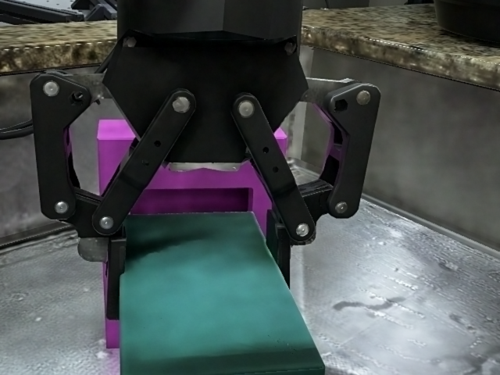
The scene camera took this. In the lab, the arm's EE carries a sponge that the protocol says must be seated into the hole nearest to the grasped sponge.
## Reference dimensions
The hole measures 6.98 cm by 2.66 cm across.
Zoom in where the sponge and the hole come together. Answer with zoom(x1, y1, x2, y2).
zoom(140, 115, 400, 375)
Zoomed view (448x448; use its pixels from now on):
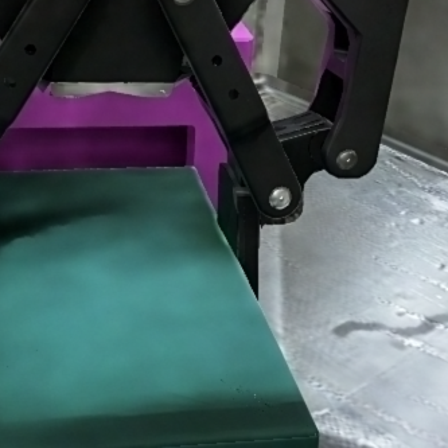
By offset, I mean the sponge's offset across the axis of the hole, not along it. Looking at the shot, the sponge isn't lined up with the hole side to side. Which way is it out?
Left
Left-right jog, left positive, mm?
-5 mm
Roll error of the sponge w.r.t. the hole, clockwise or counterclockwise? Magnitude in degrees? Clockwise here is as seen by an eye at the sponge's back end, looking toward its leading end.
0°
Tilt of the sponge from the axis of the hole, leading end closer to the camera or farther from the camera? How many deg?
Farther, 1°
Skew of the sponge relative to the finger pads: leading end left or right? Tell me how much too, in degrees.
Left, 1°
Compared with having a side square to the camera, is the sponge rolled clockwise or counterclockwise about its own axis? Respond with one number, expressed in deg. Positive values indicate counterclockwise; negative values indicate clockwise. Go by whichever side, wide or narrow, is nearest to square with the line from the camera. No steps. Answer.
-11
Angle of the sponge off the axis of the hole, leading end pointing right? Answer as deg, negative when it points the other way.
0
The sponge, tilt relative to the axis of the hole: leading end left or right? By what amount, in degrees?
0°
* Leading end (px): (83, 204)
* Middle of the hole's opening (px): (90, 163)
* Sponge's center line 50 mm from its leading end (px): (101, 290)
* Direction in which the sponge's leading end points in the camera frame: [-0.19, -0.38, 0.90]
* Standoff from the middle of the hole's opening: 25 mm
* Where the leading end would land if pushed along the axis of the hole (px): (75, 168)
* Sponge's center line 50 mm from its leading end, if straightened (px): (101, 292)
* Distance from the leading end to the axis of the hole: 5 mm
